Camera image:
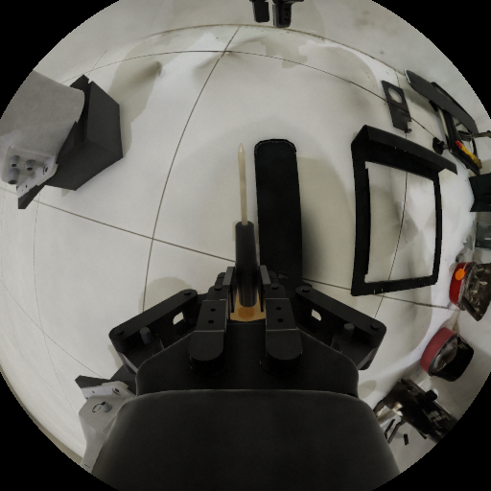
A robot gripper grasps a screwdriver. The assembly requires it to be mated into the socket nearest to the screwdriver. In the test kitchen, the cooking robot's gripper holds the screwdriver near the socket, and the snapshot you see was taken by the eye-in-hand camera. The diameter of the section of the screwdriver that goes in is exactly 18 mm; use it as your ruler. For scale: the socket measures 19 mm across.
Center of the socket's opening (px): (246, 312)
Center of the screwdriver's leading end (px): (248, 301)
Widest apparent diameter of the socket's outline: 18 px
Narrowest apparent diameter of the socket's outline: 13 px
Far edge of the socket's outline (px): (245, 306)
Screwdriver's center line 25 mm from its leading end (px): (247, 283)
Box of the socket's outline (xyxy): [237, 306, 255, 318]
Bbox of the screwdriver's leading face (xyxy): [239, 295, 256, 308]
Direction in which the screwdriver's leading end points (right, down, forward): [0.04, 0.83, 0.55]
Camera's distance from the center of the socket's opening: 20.2 cm
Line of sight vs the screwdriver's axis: 39°
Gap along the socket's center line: 21 mm
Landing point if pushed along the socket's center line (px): (248, 316)
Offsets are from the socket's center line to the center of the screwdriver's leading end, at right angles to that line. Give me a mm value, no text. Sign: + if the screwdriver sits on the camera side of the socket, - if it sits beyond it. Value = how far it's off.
6
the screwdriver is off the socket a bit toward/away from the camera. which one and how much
toward, 6 mm
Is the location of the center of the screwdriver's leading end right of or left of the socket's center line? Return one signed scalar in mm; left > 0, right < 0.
-2
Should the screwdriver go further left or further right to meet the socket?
left
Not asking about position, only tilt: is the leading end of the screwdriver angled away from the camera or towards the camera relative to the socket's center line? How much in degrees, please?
8° away
